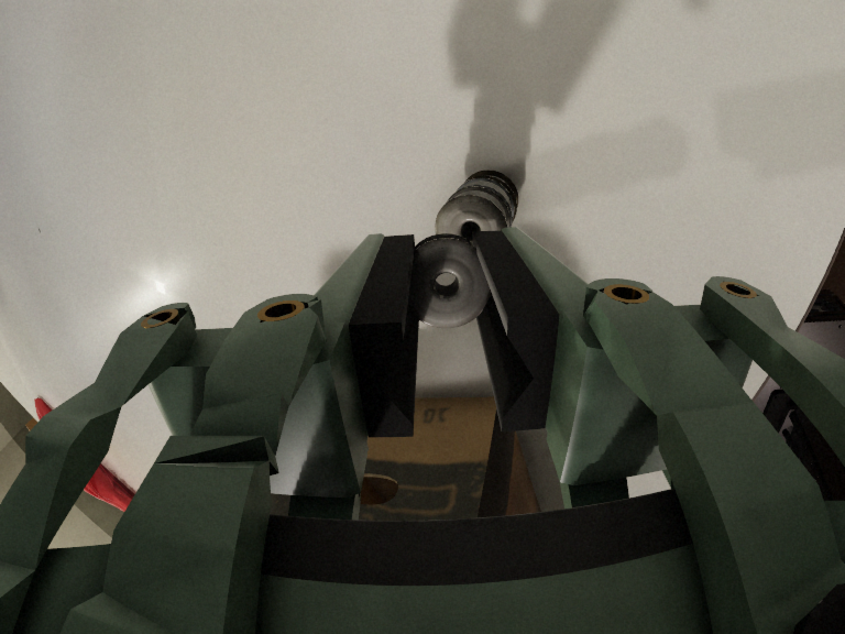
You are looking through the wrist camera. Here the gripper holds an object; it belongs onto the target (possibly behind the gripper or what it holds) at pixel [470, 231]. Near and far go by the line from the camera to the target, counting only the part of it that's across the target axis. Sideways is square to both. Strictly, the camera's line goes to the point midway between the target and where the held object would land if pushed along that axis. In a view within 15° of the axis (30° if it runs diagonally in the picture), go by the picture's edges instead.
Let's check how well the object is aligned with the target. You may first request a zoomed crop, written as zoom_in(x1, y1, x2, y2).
zoom_in(320, 160, 520, 360)
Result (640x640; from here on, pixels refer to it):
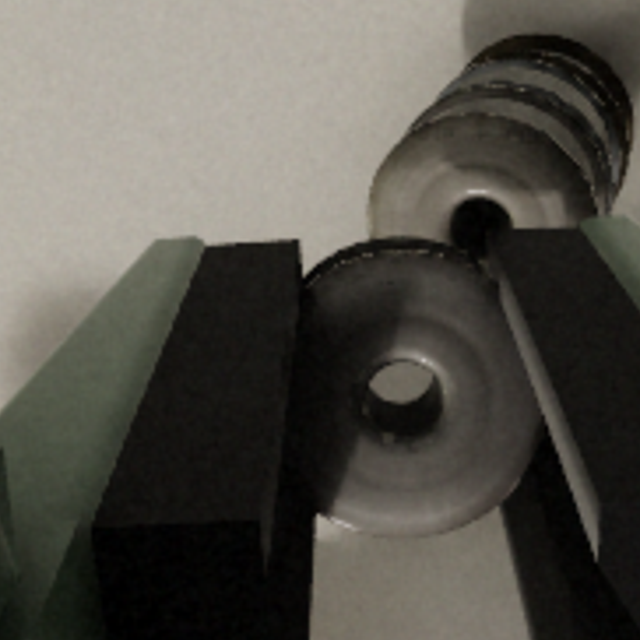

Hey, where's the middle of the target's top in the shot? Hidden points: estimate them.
(480, 229)

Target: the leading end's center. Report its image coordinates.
(399, 368)

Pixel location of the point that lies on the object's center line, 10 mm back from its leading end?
(403, 395)

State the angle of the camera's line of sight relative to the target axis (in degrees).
23°

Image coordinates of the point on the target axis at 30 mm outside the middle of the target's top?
(409, 373)

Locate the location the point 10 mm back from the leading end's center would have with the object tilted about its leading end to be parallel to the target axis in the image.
(369, 426)

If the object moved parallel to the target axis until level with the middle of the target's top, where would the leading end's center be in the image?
(443, 282)

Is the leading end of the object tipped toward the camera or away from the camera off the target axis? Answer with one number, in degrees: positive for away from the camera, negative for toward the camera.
20

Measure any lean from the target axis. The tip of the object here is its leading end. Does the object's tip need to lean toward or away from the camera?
It needs to lean toward the camera.

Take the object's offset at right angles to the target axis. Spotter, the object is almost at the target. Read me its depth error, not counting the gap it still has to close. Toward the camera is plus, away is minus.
-7 mm

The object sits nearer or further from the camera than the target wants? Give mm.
Further, 7 mm.

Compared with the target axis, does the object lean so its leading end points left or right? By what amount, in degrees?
left, 7°

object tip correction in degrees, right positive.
7

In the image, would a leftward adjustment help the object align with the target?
No

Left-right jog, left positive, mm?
-1 mm
